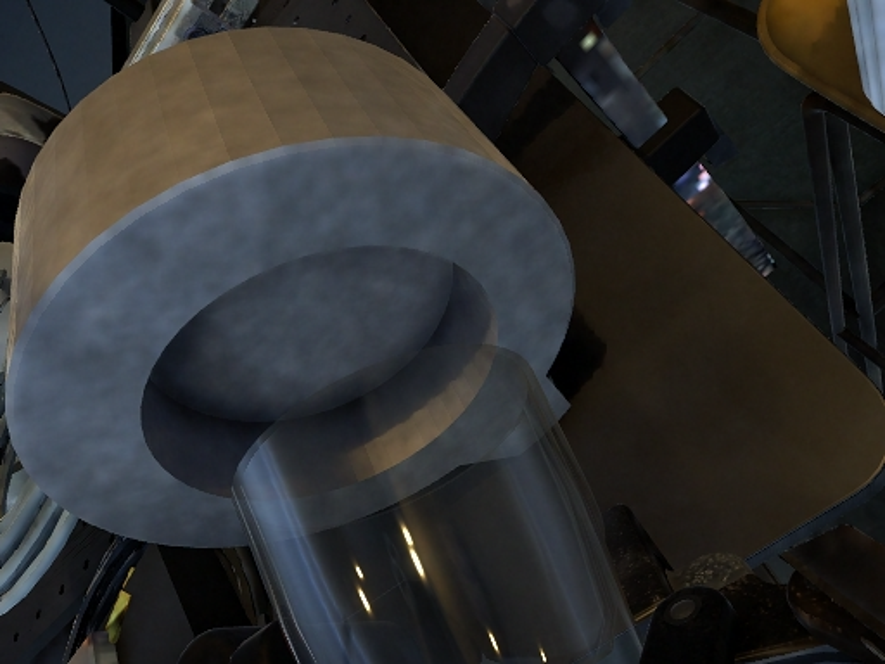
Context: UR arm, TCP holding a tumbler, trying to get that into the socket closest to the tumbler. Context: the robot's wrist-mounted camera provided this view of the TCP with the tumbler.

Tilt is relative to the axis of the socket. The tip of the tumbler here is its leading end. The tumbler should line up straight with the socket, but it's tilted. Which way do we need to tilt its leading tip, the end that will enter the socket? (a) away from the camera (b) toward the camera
a
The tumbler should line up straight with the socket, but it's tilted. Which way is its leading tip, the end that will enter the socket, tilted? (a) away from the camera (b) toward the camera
b
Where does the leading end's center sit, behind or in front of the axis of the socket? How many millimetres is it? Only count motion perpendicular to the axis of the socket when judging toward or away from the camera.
22.0 mm behind
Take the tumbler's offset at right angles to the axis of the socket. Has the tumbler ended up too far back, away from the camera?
Yes
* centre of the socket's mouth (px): (338, 392)
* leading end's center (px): (394, 448)
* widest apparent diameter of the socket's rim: 373 px
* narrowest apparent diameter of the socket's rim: 231 px
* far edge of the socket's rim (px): (376, 474)
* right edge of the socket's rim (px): (497, 324)
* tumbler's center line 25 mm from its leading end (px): (435, 543)
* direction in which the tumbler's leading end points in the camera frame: [-0.40, -0.74, 0.54]
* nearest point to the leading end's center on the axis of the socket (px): (345, 411)
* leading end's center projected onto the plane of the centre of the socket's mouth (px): (387, 431)
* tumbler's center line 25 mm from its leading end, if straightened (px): (434, 539)
